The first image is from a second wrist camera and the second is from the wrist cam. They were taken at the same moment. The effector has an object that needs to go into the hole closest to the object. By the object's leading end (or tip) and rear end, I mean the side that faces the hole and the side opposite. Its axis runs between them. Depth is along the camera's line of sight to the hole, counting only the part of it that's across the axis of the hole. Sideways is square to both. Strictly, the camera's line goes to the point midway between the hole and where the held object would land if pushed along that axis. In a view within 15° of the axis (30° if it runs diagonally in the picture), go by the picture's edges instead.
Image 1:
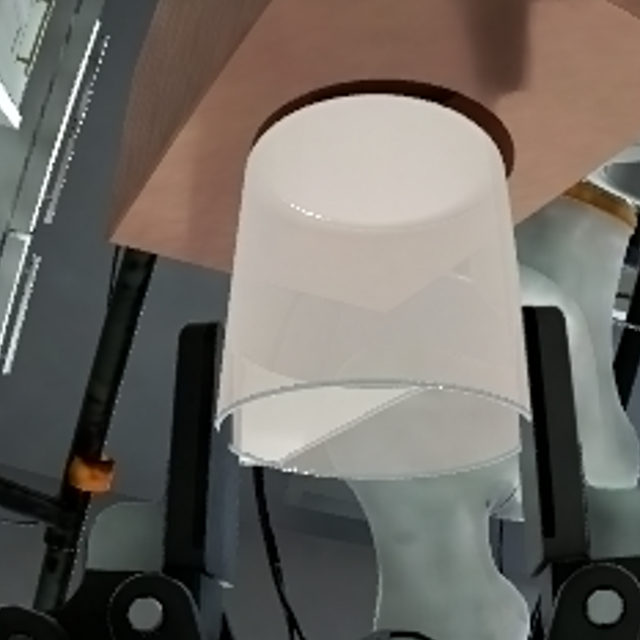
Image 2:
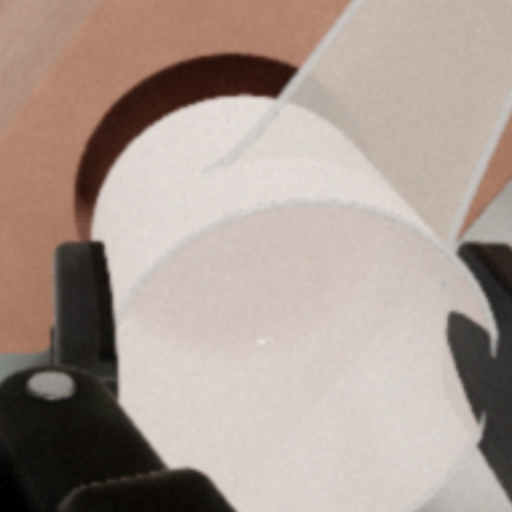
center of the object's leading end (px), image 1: (375, 167)
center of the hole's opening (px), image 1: (382, 163)
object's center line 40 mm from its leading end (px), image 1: (375, 388)
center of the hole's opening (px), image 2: (223, 198)
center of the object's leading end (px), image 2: (232, 226)
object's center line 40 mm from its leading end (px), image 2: (284, 352)
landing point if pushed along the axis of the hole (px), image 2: (229, 218)
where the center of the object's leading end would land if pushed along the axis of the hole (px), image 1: (375, 152)
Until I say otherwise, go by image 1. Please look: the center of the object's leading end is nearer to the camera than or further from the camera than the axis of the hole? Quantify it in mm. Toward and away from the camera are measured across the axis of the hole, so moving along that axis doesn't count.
nearer, 3.4 mm
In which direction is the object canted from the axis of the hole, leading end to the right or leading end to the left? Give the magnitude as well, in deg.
0 degrees
